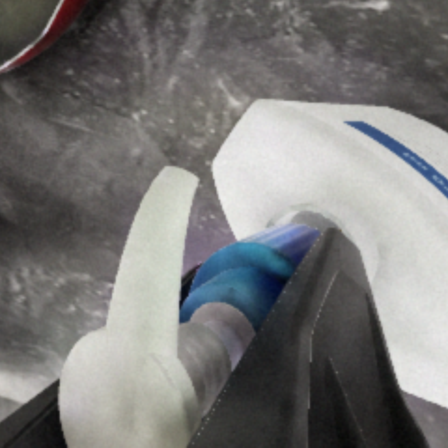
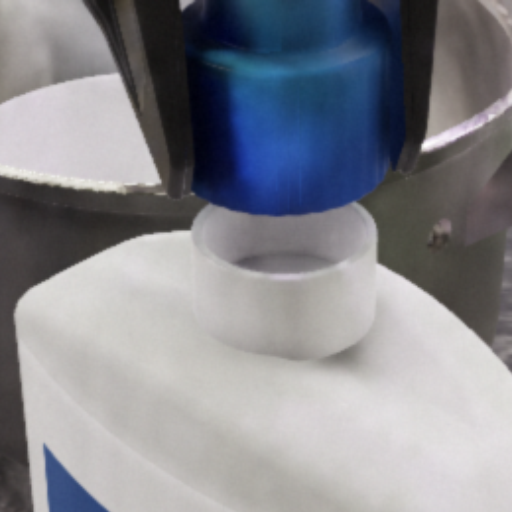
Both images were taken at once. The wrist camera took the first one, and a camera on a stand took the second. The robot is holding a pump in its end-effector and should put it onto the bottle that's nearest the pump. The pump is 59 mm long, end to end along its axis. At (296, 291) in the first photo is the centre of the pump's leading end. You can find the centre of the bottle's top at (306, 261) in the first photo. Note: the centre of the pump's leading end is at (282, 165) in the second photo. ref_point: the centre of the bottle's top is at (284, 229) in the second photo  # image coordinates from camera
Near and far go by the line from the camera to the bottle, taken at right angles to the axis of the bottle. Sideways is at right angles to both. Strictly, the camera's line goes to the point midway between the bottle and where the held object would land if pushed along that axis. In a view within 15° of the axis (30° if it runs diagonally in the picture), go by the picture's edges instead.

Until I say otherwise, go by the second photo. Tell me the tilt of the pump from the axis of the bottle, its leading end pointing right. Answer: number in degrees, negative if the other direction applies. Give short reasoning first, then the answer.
Leading end at (282, 165)
20 mm back along its center line: (280, 34)
If it were straight, that would be at (281, 34)
The difference has a component of 0.7 px left
At about 7.4 px/mm, that's 0.7 / 7.4 = 0.1 mm
Its back end leans asin(0.1 / 20) = 0° that way
So: 0
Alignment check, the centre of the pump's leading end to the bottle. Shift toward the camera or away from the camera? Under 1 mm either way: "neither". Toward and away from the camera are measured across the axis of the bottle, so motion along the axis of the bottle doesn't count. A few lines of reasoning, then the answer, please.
The second photo: leading end at (282, 165), bottle at (284, 229)
The first photo: leading end at (296, 291), bottle at (306, 261)
Let g be the gap along the axis, d the offset away from the second photo's camera, and s the offset to the right in the second photo
s ≈ -0.2 mm
In the second photo it looks 8.9 mm out along the axis: 0.86 g + 0.51 d = 8.9
In the first photo it looks 4.6 mm across the axis (down is positive): 0.91 d - 0.41 s = 4.6
Solving: g = 7.4 mm, d = 5.0 mm
So: toward
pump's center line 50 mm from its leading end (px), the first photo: (154, 387)
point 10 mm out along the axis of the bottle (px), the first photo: (288, 271)
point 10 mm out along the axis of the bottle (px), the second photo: (283, 166)
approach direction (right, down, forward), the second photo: [-0.02, 0.79, 0.61]
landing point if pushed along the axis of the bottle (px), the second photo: (282, 211)
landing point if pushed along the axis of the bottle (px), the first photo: (309, 283)
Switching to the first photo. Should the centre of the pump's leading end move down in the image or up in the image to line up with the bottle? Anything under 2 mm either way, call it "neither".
up
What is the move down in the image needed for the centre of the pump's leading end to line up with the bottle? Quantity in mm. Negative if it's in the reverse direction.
-4.5
